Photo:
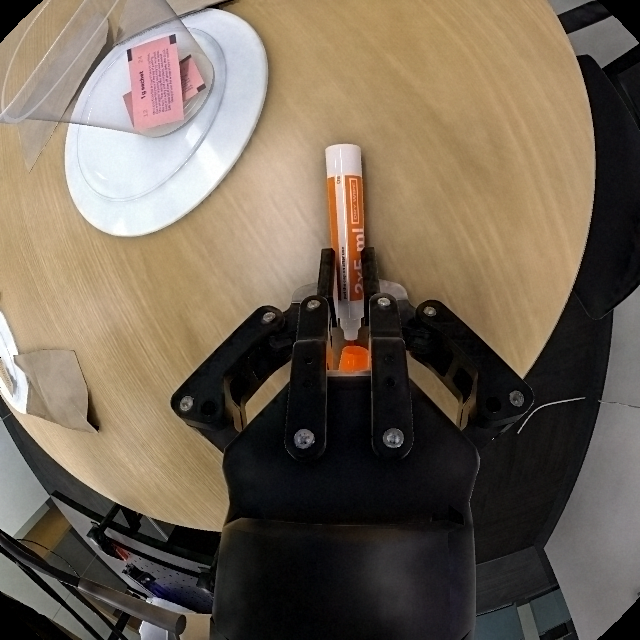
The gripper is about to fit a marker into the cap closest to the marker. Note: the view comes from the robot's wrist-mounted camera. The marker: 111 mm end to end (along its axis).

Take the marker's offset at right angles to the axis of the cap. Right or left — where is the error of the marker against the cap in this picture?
Left
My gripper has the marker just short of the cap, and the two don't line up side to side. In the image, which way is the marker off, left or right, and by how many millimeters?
Left, 2.8 mm
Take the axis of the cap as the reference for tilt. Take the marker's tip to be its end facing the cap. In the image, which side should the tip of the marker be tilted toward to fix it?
Left
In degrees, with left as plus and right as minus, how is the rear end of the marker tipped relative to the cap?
+6°
